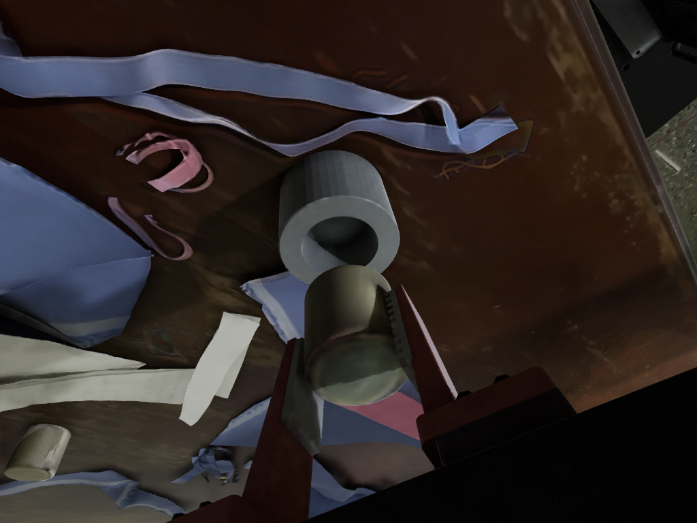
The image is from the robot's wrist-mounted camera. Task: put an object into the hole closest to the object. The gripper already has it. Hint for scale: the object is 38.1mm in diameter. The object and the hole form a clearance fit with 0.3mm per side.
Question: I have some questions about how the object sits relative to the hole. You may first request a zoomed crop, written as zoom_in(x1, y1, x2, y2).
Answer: zoom_in(170, 160, 450, 440)
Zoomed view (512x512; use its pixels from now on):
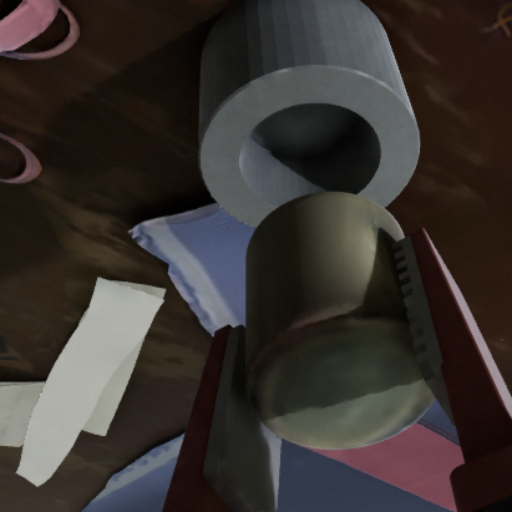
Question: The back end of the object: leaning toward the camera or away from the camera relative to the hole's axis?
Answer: Toward
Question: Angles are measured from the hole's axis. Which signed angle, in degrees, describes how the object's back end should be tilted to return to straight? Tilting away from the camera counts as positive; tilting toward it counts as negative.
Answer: +11°
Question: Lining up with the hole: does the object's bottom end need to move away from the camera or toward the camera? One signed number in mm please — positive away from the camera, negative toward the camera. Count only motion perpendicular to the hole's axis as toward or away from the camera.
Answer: -0.5
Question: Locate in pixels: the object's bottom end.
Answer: (326, 255)
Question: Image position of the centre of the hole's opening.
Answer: (311, 160)
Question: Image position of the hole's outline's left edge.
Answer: (240, 171)
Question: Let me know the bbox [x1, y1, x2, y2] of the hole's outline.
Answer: [239, 102, 381, 211]
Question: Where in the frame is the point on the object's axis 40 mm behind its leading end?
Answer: (346, 384)
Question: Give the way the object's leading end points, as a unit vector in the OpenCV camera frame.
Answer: [-0.10, -0.53, 0.84]
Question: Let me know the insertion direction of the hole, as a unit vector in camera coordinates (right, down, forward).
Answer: [-0.12, -0.68, 0.73]
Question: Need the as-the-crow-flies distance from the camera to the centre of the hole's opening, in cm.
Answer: 19.0 cm
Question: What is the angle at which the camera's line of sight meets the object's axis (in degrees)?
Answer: 38°
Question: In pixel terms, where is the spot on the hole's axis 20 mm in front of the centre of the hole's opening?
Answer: (318, 212)
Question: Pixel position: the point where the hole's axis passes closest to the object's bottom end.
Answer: (325, 254)
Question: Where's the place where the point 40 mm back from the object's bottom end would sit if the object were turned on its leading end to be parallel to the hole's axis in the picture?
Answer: (349, 407)
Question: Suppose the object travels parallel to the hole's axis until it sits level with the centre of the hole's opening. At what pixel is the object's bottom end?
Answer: (311, 161)
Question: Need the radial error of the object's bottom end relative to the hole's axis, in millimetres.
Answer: 0.5 mm
